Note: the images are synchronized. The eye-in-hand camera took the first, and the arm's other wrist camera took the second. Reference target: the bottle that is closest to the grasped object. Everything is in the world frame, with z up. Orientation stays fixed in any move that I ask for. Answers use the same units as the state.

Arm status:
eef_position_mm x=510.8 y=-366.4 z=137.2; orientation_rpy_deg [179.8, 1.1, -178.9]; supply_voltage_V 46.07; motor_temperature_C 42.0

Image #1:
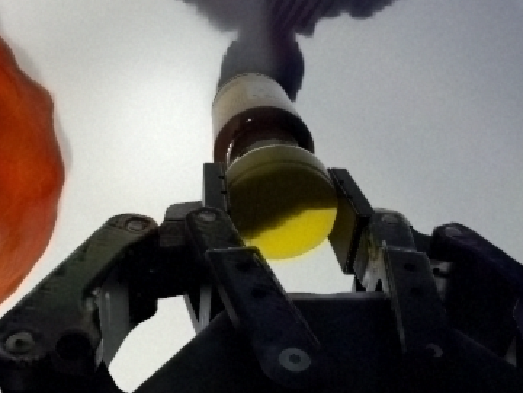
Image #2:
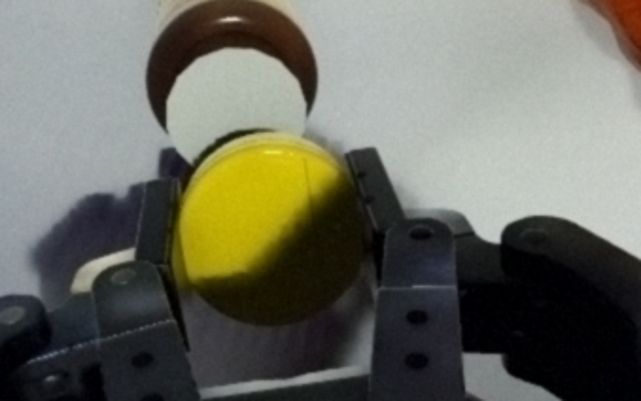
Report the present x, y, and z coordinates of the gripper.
x=510.8 y=-366.4 z=137.2
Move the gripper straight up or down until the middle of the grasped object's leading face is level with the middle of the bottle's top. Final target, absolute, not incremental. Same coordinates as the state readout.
x=510.8 y=-366.4 z=100.7
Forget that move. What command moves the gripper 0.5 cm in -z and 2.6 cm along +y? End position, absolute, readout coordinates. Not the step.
x=510.8 y=-340.4 z=132.2
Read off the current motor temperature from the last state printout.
42.0 C
